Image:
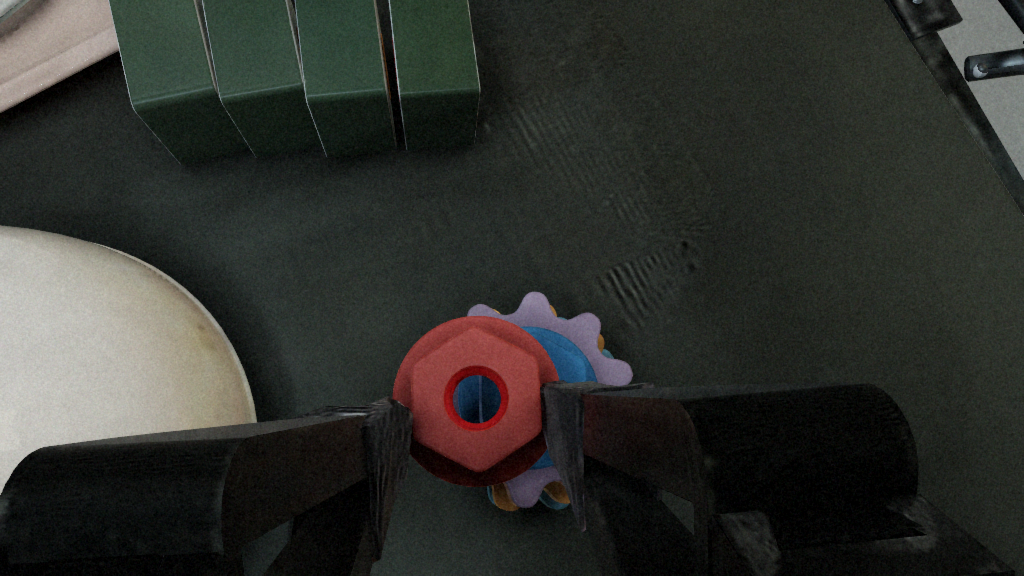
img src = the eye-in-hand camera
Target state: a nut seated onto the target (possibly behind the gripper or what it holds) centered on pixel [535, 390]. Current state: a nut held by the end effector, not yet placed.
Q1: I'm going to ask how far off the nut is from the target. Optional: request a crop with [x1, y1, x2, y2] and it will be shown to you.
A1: [270, 140, 690, 560]
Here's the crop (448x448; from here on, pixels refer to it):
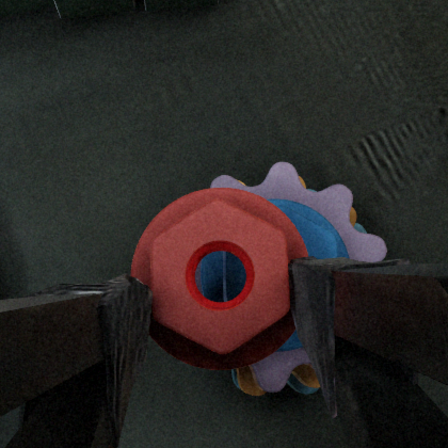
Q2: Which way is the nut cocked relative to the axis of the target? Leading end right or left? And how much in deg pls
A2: right, 3.4°
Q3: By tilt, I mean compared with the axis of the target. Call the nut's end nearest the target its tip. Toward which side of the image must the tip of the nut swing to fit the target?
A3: Left
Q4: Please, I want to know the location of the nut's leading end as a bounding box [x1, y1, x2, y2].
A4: [131, 188, 310, 369]
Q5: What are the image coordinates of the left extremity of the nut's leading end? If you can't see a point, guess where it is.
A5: [131, 276]
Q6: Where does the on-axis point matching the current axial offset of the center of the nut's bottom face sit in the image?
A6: [291, 259]
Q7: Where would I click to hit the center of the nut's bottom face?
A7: [221, 277]
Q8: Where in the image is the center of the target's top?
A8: [283, 267]
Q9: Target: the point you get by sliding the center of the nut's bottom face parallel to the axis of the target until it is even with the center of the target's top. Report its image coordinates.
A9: [218, 283]
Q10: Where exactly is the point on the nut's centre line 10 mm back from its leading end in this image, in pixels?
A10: [220, 275]
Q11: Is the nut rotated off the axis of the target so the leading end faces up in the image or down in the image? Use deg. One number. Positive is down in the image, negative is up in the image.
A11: -3.8
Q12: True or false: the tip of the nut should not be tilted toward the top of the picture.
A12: True
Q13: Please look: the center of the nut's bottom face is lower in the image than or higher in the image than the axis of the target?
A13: lower
